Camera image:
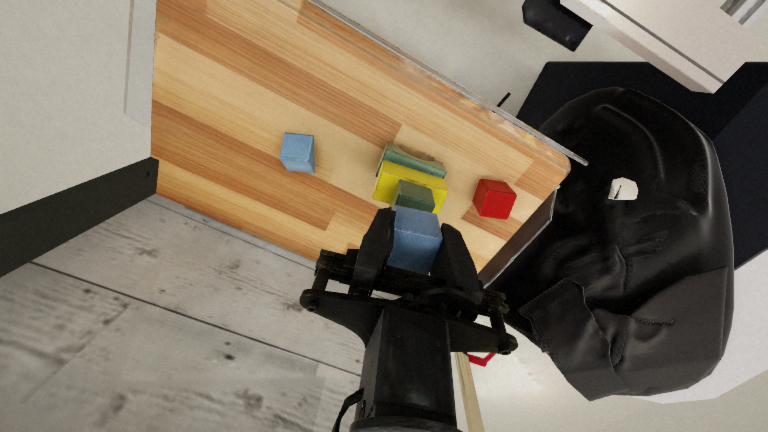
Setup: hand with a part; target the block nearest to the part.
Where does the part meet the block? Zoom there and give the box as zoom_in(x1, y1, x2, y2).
zoom_in(340, 170, 470, 300)
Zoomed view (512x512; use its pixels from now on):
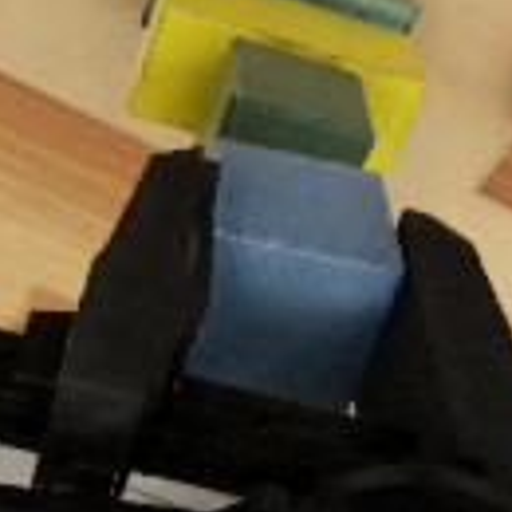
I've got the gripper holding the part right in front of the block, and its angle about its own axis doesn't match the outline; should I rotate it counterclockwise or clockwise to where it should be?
Rotate it 5° clockwise.
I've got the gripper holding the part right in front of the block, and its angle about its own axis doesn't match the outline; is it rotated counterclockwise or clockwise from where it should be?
It's rotated 5° counterclockwise from where it should be.
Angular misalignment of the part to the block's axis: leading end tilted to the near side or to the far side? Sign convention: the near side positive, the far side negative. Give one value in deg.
-1
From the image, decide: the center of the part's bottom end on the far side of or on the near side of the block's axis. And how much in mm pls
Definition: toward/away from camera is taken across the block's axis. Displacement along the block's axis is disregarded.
4.2 mm to the near side
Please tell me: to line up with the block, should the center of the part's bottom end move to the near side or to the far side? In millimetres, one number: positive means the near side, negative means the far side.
-4.2
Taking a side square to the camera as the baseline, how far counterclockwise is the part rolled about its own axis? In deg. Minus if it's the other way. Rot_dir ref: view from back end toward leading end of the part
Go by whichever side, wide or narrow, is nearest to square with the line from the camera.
-18
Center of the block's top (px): [279, 179]
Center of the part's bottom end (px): [278, 224]
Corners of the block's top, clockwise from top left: [232, 91], [379, 136], [323, 260], [184, 219]
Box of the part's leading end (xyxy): [178, 133, 384, 307]
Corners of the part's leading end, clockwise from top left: [215, 133], [384, 171], [335, 307], [178, 274]
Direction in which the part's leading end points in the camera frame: [0.06, -0.48, 0.88]
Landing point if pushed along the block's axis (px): [273, 160]
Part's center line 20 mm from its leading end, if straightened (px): [282, 290]
